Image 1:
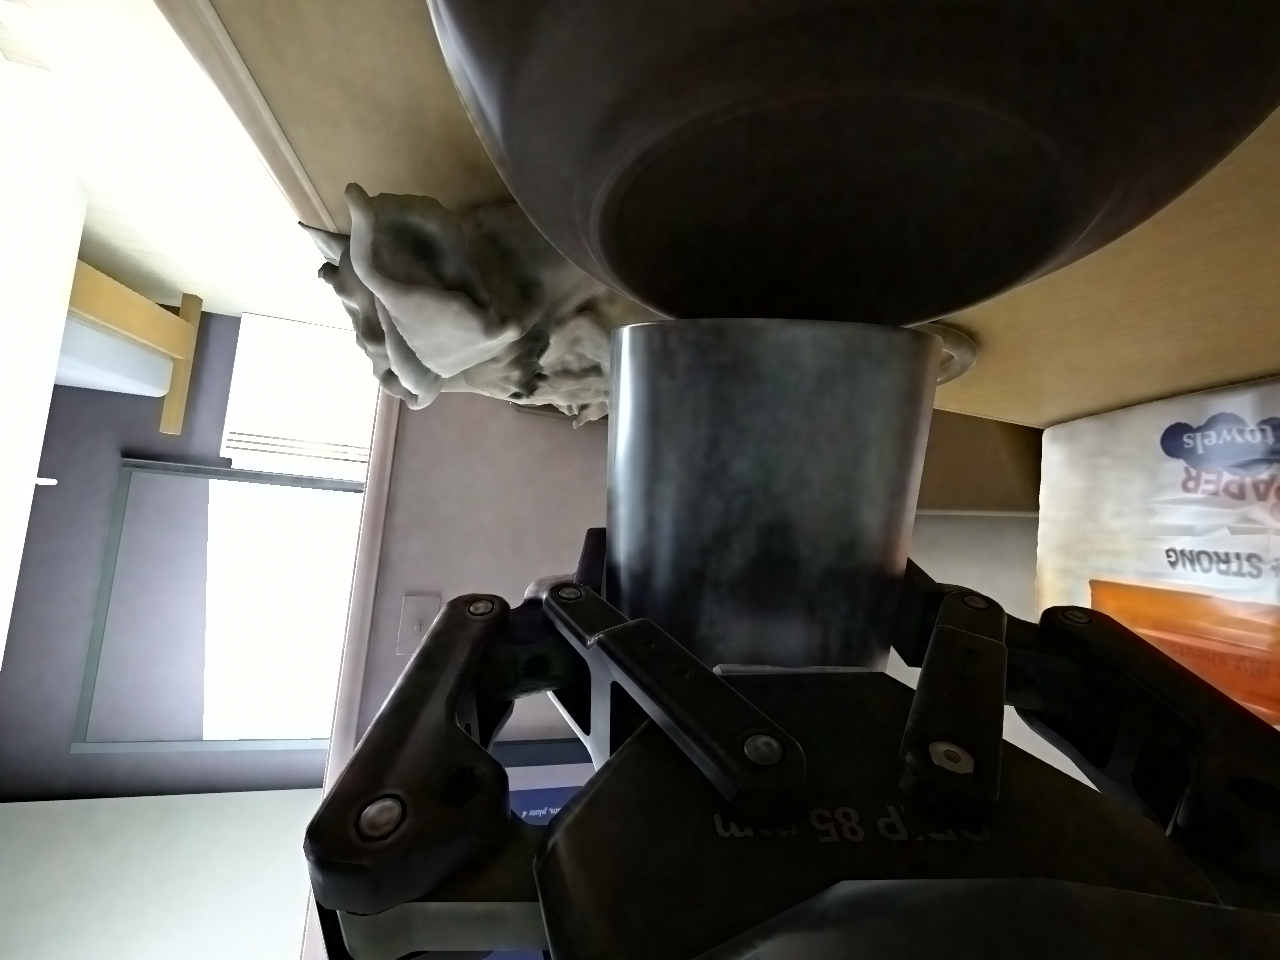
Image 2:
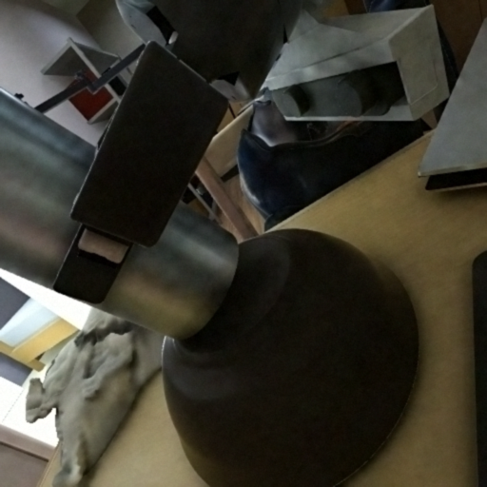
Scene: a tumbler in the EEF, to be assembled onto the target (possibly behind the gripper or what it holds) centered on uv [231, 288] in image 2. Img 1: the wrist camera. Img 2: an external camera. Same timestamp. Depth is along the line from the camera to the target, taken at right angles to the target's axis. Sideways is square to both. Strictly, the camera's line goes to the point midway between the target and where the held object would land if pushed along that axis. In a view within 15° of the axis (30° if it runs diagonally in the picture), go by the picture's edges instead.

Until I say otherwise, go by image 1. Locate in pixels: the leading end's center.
x=765, y=338

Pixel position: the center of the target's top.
x=808, y=249

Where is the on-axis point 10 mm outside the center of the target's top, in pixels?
x=805, y=290

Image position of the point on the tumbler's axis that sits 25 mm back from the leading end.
x=757, y=434

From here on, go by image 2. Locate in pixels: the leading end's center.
x=200, y=282

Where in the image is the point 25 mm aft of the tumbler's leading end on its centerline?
x=169, y=266

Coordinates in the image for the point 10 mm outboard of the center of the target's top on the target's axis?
x=223, y=279

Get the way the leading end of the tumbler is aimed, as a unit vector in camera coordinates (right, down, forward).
[0.74, 0.49, 0.47]

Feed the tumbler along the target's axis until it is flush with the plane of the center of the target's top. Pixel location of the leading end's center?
x=215, y=296

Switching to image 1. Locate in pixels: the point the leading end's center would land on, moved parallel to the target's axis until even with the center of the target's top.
x=770, y=275

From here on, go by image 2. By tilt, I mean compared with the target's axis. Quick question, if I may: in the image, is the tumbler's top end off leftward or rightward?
It is off 15° leftward.

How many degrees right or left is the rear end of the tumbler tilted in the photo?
15° left.

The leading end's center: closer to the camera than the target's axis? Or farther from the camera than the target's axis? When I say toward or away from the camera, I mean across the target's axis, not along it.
Farther

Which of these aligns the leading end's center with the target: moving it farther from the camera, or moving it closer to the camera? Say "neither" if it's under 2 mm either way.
Closer

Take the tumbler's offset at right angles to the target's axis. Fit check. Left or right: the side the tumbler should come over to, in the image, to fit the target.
Right
